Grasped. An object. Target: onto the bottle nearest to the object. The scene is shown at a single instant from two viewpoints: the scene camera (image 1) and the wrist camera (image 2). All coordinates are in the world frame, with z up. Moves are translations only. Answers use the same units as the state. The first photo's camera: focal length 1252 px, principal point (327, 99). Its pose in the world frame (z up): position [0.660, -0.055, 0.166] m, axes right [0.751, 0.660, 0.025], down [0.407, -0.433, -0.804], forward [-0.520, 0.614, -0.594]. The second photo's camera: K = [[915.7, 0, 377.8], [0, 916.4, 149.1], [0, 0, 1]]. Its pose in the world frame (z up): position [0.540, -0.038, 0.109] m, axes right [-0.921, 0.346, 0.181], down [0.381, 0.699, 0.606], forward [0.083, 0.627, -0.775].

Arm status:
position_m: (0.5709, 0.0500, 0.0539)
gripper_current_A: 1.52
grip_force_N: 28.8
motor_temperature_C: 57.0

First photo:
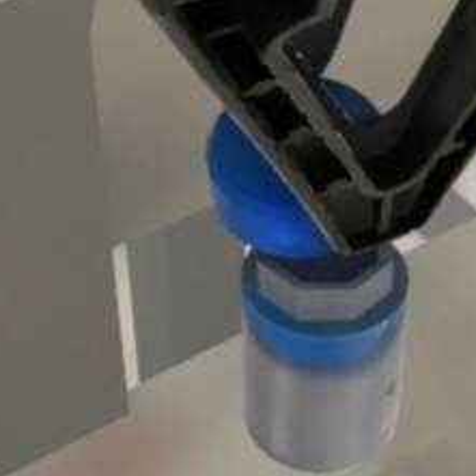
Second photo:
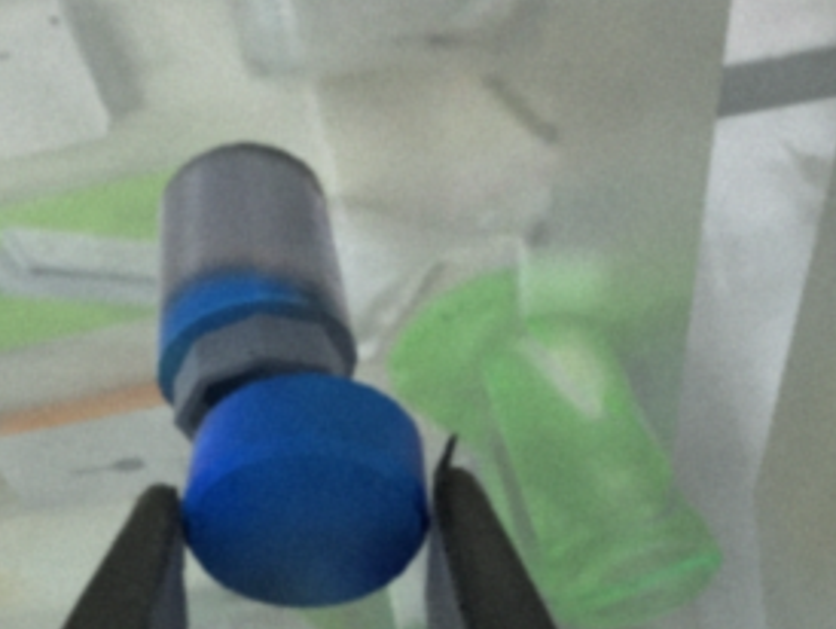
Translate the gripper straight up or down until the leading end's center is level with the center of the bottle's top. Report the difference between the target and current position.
(0.0000, 0.0000, -0.0081)
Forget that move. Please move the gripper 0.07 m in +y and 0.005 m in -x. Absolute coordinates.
(0.5659, 0.1200, 0.0539)
